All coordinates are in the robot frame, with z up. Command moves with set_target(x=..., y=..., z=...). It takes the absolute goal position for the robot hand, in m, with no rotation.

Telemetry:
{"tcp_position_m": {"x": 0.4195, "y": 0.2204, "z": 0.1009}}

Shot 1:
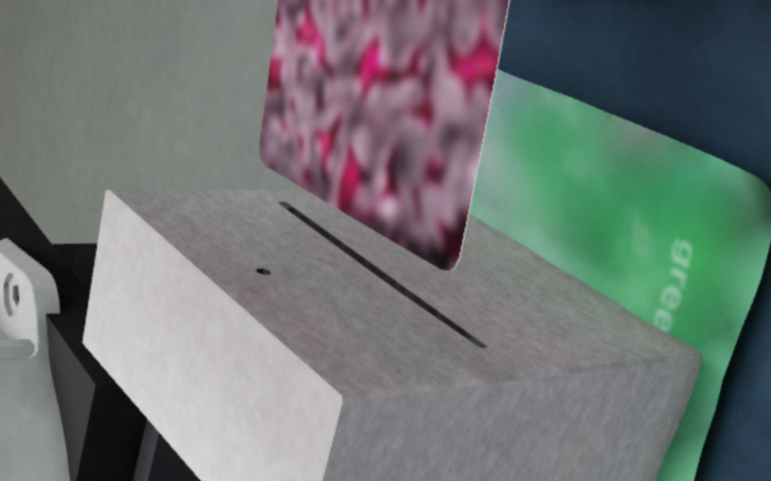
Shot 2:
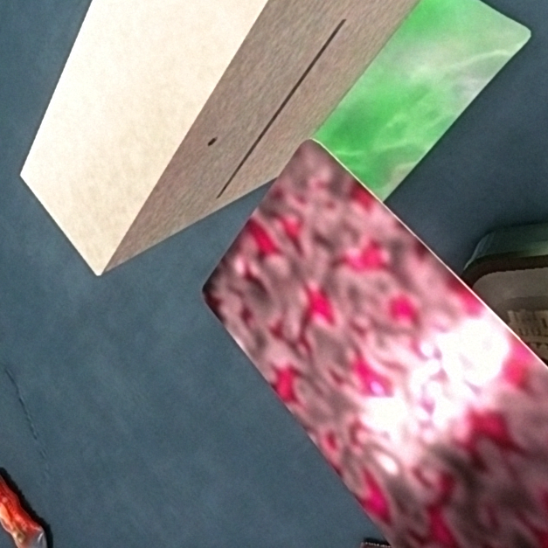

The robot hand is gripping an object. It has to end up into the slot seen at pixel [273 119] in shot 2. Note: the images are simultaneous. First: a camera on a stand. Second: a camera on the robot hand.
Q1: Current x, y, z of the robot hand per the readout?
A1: {"x": 0.4195, "y": 0.2204, "z": 0.1009}
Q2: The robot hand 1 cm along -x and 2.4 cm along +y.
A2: set_target(x=0.4095, y=0.2444, z=0.1009)
